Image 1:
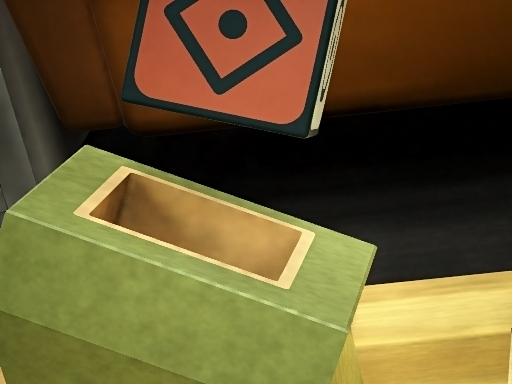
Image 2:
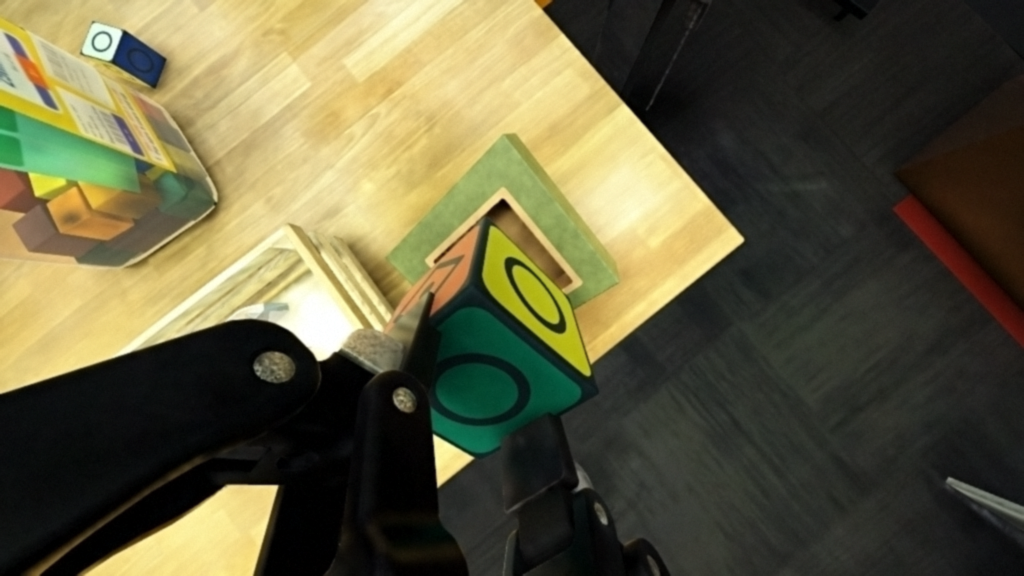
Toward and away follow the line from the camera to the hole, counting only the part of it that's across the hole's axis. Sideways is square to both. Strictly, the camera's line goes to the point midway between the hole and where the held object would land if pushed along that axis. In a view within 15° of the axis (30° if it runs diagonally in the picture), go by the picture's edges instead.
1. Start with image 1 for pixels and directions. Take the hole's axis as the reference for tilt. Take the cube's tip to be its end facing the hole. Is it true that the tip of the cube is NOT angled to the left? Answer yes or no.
yes
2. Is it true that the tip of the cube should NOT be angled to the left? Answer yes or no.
no
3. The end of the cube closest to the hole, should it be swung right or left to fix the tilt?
It should be swung left.
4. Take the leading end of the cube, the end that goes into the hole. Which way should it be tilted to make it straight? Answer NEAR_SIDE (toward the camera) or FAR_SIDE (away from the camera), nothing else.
FAR_SIDE
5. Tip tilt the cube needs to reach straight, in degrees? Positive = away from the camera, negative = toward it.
+11.7°
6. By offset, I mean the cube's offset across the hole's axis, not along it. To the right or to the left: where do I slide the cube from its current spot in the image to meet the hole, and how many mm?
To the right, 3 mm
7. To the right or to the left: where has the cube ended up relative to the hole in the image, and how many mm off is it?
To the left, 3 mm
